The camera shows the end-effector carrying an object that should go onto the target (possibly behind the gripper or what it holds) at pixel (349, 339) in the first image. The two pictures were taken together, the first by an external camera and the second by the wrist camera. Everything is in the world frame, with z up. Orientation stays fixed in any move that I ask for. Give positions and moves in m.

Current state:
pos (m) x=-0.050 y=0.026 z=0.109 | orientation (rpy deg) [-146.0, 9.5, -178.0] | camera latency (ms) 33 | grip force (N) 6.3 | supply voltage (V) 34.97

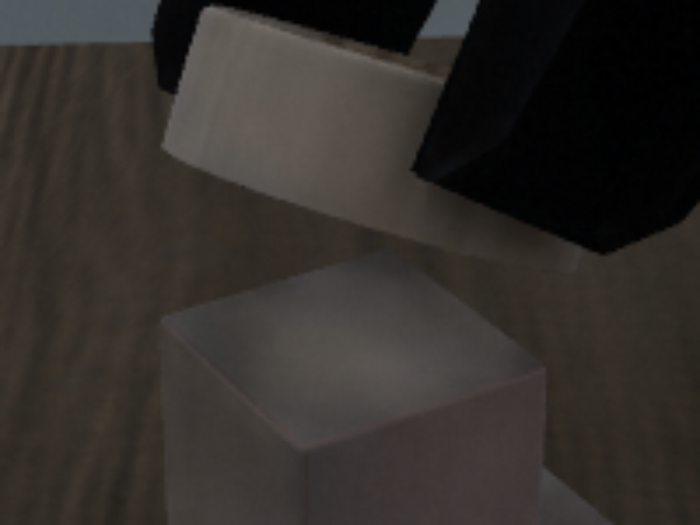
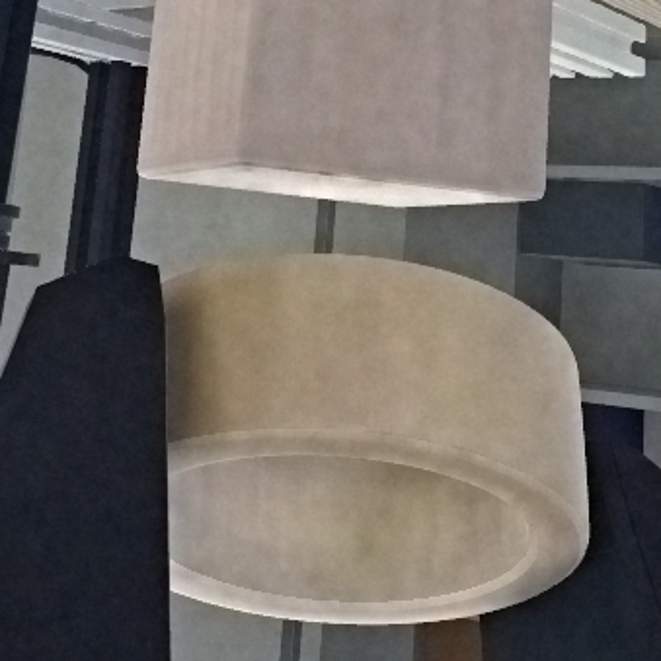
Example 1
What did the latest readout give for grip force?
6.3 N
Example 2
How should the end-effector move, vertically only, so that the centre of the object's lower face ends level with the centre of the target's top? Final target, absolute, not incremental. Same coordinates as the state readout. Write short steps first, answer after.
Now at x=-0.050 y=0.026 z=0.109
Move by x=0.000 y=0.000 z=-0.016
x: -0.050 + 0.000 = -0.050
y: 0.026 + 0.000 = 0.026
z: 0.109 - 0.016 = 0.093
Answer: x=-0.050 y=0.026 z=0.093
